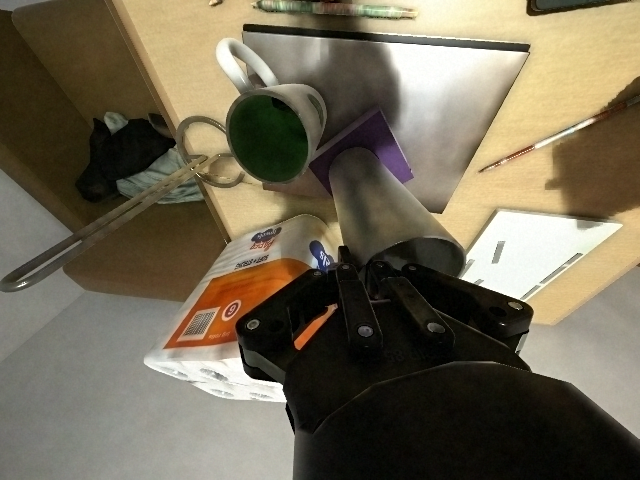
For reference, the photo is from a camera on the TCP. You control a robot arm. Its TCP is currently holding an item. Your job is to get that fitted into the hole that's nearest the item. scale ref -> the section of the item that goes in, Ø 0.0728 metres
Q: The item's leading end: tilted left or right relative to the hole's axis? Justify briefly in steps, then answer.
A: Leading end at (353, 173)
50 mm back along its center line: (361, 189)
If it were straight, that would be at (352, 190)
The difference has a component of 9.7 px right
At about 0.81 px/mm, that's 9.7 / 0.81 = 12.0 mm
Its back end leans asin(12.0 / 50) = 14° that way, so its leading end points left
Final answer: Left

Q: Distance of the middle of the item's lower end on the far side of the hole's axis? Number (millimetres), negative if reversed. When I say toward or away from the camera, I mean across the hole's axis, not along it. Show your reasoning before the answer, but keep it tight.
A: Leading end at (353, 173), hole at (355, 173)
Gap along the axis ≈ 10.5 mm
Pushed straight in, it lands at (354, 170)
Its miss has a component of 3.2 px closer to the camera
Scale that way ≈ 0.66 px/mm
Offset = 3.2 / 0.66 = 4.8 mm
Final answer: -4.8

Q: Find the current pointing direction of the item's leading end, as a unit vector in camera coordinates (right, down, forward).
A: [-0.08, -0.64, 0.76]

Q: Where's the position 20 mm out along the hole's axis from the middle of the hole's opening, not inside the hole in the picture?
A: (355, 179)
